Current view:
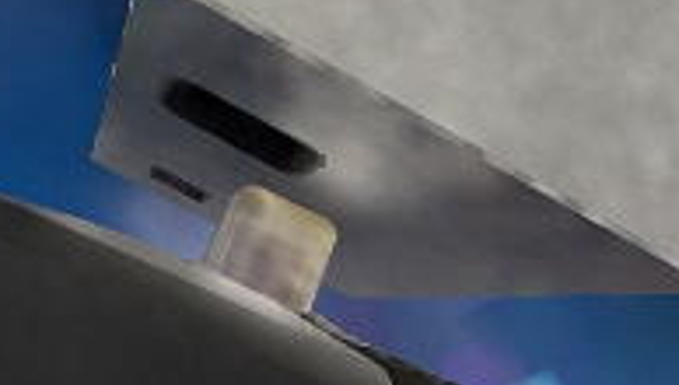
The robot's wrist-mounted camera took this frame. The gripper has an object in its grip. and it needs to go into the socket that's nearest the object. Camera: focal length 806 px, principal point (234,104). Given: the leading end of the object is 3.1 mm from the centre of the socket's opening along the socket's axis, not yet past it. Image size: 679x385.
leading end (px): (286,206)
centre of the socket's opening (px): (238,129)
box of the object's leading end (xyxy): [230, 176, 345, 233]
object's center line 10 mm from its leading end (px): (259,275)
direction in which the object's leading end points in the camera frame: [0.37, -0.85, 0.38]
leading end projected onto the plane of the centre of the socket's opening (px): (295,185)
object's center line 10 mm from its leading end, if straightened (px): (254,274)
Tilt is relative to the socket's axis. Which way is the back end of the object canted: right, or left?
It's canted right.
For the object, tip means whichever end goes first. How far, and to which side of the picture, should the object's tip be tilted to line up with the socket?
4° to the right
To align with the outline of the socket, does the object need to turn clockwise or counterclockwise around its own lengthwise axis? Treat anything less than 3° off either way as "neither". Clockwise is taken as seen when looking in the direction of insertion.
neither
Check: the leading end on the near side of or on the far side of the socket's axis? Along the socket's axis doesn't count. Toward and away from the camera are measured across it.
far side
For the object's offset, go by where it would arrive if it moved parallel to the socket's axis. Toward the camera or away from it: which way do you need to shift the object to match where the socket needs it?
Toward
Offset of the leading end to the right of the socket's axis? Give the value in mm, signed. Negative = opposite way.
10
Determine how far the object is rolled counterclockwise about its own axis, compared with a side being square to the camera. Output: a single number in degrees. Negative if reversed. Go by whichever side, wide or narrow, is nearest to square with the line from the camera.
-13
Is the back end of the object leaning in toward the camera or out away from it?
toward
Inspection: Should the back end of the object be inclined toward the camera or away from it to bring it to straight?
The back end should be inclined 4° away from the camera.
